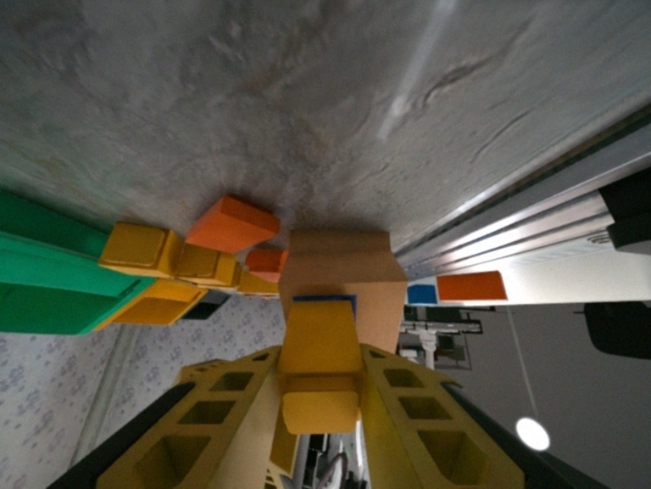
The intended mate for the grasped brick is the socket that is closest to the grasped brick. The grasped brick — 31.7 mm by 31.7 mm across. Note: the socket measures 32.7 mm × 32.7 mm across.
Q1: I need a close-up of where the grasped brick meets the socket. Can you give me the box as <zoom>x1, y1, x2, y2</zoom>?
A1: <zoom>210, 260, 420, 470</zoom>
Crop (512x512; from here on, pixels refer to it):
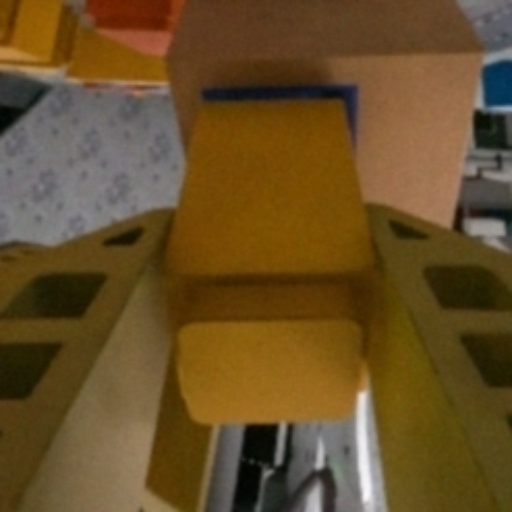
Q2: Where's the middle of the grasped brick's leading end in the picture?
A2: (272, 154)
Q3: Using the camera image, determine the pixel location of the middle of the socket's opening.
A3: (282, 142)
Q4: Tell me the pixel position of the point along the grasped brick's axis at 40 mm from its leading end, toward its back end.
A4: (271, 350)
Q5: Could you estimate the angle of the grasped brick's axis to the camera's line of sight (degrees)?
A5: 44.9°
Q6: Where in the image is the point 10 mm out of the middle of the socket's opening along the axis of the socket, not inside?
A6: (282, 178)
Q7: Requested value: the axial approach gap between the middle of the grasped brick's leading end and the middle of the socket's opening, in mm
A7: 3.8 mm
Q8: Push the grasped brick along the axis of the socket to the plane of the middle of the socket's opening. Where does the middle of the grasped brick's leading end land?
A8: (273, 141)
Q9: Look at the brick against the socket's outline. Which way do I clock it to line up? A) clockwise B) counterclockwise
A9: B
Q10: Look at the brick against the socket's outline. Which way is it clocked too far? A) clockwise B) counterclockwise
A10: A
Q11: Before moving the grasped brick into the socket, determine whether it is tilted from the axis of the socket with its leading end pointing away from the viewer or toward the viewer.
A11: away
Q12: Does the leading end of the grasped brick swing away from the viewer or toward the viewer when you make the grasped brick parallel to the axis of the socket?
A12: toward
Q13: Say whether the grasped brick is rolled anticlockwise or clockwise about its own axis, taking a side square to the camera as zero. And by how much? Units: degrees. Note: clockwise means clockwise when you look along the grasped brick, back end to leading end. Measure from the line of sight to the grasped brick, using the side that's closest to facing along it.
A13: anticlockwise, 1.3°
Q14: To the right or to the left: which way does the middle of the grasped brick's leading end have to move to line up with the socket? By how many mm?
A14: right, 2.3 mm
